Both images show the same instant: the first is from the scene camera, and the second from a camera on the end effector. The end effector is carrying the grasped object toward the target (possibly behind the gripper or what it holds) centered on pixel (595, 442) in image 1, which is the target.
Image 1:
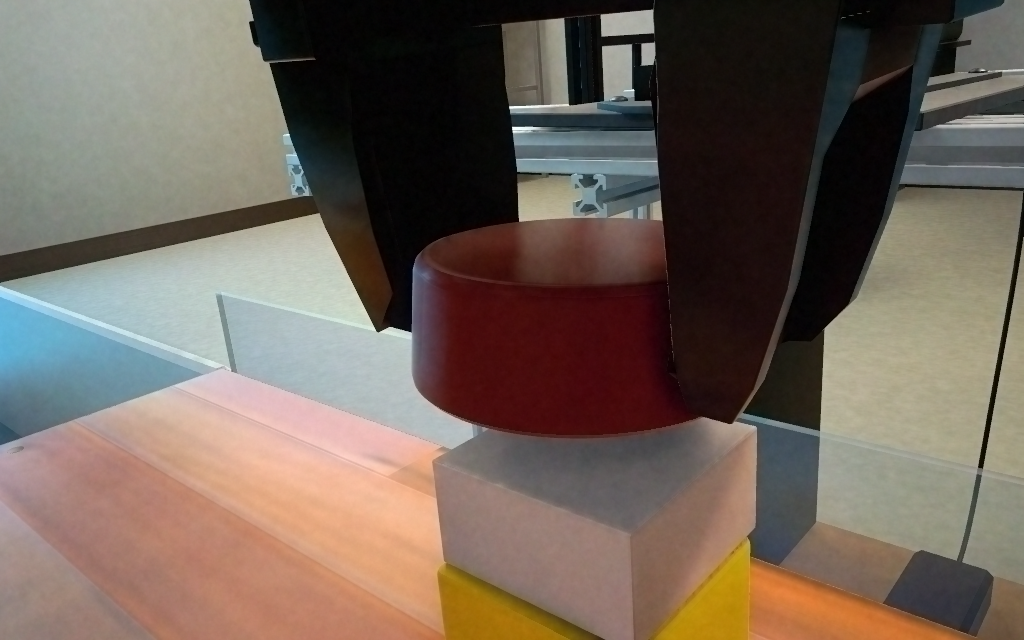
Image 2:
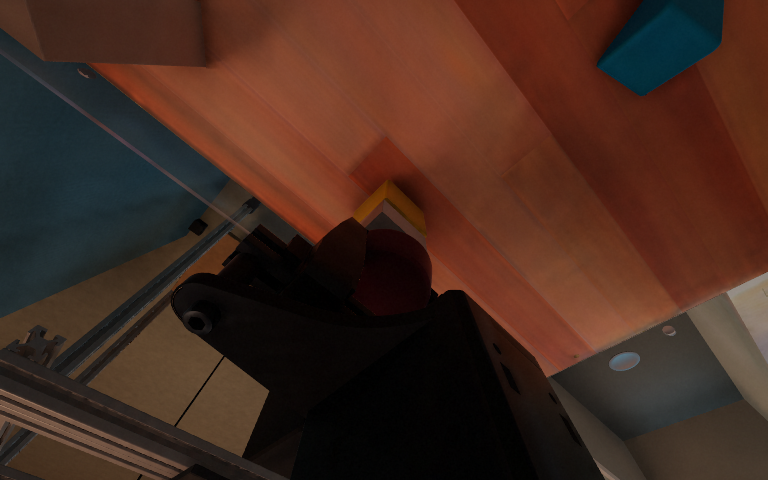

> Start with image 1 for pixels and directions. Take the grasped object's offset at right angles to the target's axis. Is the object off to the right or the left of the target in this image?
The left
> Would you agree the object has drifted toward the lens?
No
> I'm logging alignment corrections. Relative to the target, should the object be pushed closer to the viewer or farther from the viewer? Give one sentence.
It should be pushed closer to the viewer.
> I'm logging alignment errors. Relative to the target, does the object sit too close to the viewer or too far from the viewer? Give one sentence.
It sits too far from the viewer.
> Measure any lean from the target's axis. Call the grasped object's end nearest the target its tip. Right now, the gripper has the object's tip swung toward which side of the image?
Left
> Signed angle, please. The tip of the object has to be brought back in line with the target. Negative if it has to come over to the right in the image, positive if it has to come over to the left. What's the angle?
-3°
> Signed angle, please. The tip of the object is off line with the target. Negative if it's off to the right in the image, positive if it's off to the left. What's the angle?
3°
